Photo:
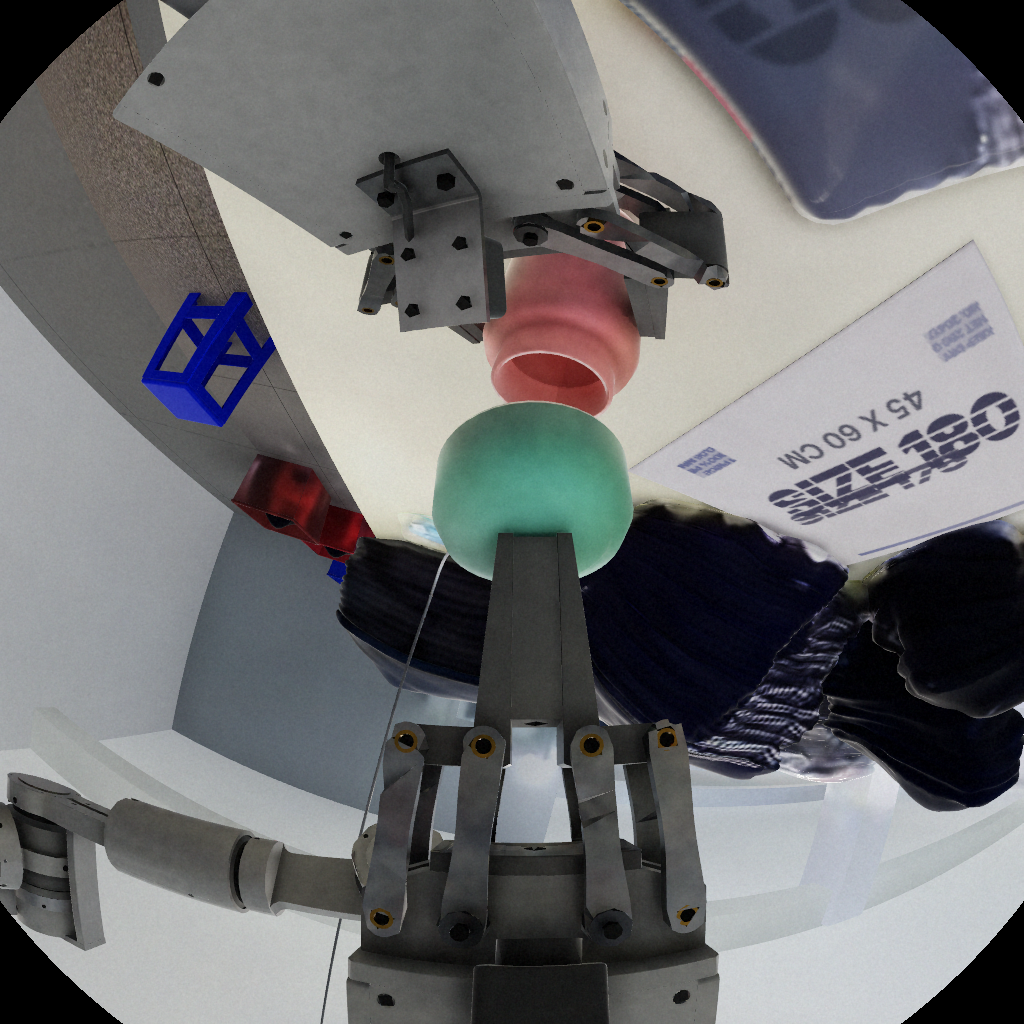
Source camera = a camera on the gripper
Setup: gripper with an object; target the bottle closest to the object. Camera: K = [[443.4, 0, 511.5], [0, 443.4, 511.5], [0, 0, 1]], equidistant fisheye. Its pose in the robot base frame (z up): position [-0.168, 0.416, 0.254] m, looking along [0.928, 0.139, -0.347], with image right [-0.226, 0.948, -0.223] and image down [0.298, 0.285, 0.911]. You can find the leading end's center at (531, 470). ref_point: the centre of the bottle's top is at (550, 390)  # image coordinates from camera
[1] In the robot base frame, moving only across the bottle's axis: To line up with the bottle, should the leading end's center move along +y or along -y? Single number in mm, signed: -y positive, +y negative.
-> -1.6
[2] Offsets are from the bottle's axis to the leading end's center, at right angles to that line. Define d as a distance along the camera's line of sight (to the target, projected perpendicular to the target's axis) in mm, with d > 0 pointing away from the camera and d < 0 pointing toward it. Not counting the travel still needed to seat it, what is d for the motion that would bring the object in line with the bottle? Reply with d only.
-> 8.9
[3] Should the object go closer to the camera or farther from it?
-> Farther
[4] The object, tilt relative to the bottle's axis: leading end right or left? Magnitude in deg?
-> Left, 10°
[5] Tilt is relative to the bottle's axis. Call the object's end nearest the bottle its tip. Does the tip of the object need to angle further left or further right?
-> Further right
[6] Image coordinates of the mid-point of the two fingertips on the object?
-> (534, 557)
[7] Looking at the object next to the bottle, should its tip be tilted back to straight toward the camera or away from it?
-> Its tip should be tilted back toward the camera.
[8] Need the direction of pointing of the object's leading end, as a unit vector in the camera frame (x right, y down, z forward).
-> [0.02, -0.78, 0.63]
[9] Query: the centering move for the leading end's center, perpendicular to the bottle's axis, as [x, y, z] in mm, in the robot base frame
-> [8.7, 1.6, 0.0]
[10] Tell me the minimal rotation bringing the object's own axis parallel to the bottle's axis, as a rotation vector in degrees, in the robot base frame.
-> [7, 20, 0]
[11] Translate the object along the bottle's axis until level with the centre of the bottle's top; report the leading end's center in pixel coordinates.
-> (553, 378)
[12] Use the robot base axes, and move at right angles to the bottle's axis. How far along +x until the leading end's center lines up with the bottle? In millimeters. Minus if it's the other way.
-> 8.7
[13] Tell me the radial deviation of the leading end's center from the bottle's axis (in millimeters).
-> 8.9 mm
